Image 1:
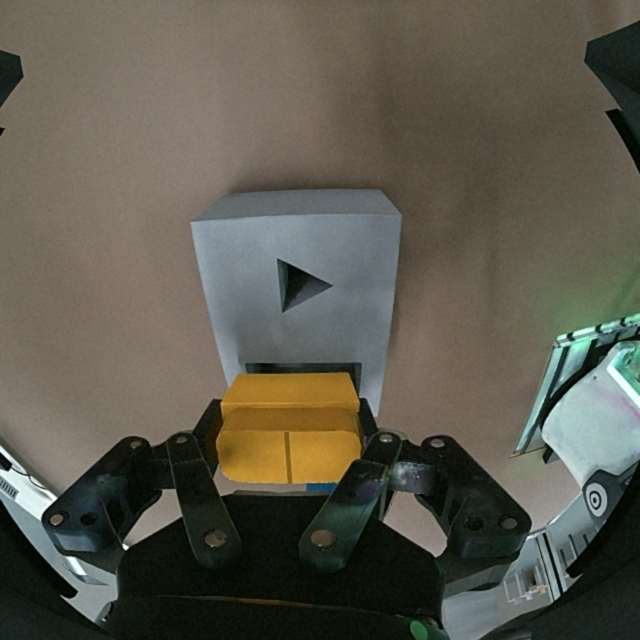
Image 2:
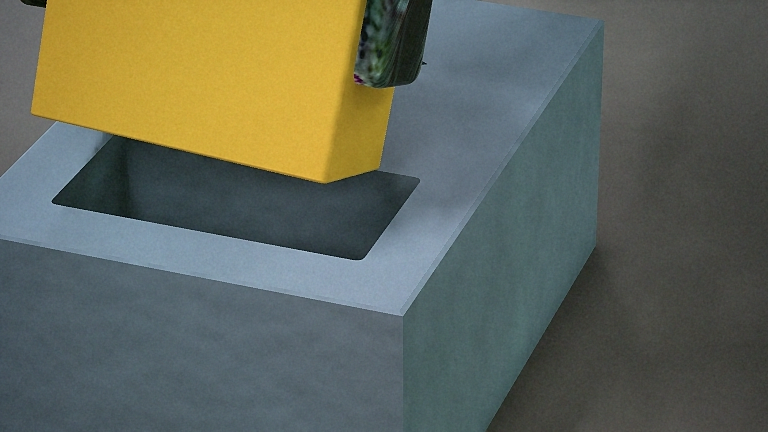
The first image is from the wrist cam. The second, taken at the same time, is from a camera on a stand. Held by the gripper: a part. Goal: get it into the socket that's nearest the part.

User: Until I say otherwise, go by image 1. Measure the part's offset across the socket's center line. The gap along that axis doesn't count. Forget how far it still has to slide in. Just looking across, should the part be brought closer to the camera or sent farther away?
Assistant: closer

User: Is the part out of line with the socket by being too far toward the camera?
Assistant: No

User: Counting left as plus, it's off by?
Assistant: 5.4 mm

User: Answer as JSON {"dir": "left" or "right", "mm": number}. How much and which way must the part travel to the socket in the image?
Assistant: {"dir": "right", "mm": 5.4}

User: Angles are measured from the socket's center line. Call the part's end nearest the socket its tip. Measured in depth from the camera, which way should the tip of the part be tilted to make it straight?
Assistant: Toward the camera

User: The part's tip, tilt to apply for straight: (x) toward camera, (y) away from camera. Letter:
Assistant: x
